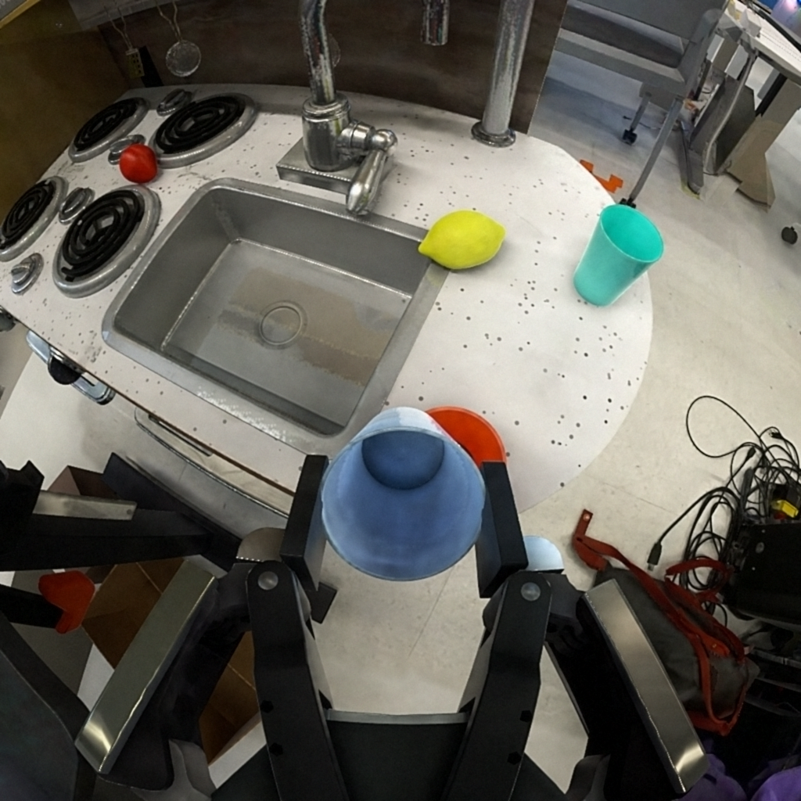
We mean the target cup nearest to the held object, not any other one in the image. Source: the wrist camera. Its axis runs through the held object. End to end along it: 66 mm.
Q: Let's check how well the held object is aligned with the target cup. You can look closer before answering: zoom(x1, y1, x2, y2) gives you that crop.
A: zoom(180, 270, 530, 620)
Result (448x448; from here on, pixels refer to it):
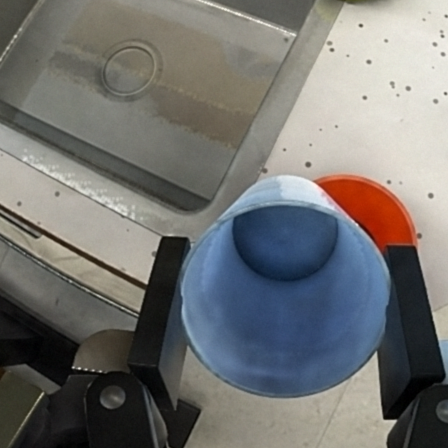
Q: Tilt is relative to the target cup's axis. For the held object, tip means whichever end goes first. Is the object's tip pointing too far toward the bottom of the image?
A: No
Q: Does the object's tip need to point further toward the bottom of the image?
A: Yes
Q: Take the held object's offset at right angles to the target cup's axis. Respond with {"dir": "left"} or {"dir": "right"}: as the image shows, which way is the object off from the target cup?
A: {"dir": "left"}
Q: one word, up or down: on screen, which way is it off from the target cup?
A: up
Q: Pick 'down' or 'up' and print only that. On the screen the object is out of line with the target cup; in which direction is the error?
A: up
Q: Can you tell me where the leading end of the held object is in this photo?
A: (285, 229)
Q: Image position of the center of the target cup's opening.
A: (345, 246)
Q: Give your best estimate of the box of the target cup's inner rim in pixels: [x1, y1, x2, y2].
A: [275, 179, 412, 316]
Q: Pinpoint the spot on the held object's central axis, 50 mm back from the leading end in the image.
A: (284, 281)
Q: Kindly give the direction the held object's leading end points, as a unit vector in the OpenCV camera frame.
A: [0.01, -0.14, 0.99]
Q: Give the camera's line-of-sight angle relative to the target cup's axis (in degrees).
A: 10°
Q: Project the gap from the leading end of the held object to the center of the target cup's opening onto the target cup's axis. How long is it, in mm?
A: Can't tell exactly from nearly end-on: probably 8 to 29 mm. A look from the side would settle it.
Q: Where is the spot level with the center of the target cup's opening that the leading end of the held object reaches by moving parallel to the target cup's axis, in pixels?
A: (285, 239)
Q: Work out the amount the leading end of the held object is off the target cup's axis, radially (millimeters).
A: 23.3 mm
